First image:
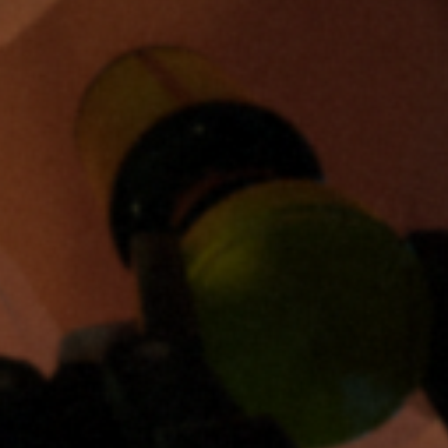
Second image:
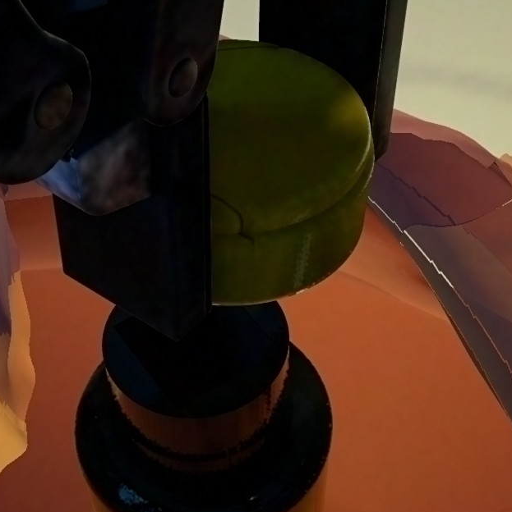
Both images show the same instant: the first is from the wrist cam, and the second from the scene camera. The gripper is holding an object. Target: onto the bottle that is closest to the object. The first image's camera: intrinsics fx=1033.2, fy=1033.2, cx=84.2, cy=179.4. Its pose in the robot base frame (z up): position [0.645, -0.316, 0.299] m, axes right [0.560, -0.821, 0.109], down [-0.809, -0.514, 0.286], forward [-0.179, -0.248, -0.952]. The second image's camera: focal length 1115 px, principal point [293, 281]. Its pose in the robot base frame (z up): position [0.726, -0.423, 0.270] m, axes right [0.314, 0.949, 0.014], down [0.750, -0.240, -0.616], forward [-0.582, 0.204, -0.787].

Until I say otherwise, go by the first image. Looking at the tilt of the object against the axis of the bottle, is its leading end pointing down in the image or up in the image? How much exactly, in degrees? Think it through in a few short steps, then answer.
Leading end at [285, 294]
10 mm back along its center line: [298, 322]
If it were straight, that would be at [304, 319]
The difference has a component of 2.4 px down in the image
At about 5.93 px/mm, that's 2.4 / 5.93 = 0.4 mm
Its tail end leans asin(0.4 / 10) = 2° that way, so its leading end points up in the image
Answer: 2° up

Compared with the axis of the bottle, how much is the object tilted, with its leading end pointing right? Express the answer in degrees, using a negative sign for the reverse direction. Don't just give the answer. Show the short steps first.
Leading end at [285, 294]
10 mm back along its center line: [298, 322]
If it were straight, that would be at [304, 319]
The difference has a component of 5.5 px left
At about 6.27 px/mm, that's 5.5 / 6.27 = 0.9 mm
Its tail end leans asin(0.9 / 10) = 5° that way, so its leading end points right
Answer: 5

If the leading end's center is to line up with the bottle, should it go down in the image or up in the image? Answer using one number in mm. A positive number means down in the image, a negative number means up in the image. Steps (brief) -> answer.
Leading end at [285, 294], bottle at [251, 253]
Gap along the axis ≈ 34.8 mm
Pushed straight on, it lands at [233, 225]
Its miss has a component of 29.0 px up in the image
Scale that way ≈ 4.77 px/mm
Offset = 29.0 / 4.77 = 6.1 mm
Answer: 6.1

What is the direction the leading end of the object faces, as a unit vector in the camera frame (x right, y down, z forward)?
[-0.02, -0.33, 0.95]

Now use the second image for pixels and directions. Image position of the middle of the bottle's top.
[196, 338]

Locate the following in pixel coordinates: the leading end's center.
[231, 207]

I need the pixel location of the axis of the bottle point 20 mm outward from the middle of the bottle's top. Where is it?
[189, 266]

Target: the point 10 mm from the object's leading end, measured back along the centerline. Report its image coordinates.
[231, 155]

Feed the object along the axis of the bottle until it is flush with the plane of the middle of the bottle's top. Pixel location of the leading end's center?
[237, 341]
